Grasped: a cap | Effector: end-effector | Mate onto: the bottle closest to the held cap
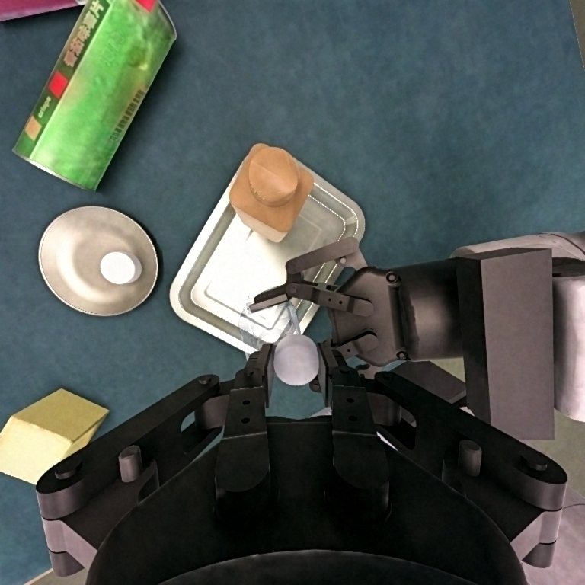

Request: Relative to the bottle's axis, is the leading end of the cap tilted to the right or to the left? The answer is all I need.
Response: right
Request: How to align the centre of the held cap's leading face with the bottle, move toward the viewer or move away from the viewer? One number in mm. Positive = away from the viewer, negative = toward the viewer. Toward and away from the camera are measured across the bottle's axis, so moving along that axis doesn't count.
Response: -4
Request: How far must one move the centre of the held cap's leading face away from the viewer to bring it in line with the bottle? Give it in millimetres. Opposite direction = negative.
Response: -4
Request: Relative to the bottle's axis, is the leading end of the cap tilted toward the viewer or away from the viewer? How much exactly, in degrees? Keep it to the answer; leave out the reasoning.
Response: 3 degrees toward
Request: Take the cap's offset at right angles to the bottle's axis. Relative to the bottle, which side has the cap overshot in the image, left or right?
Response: Right
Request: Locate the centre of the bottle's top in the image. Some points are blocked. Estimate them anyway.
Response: (272, 341)
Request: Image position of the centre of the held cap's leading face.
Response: (296, 353)
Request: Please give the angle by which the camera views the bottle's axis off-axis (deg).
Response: 20
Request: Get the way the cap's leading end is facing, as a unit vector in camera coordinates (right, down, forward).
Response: [-0.01, -0.21, 0.98]
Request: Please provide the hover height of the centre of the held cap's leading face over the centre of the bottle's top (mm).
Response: 23
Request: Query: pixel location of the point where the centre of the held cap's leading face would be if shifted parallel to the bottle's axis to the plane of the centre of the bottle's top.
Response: (292, 342)
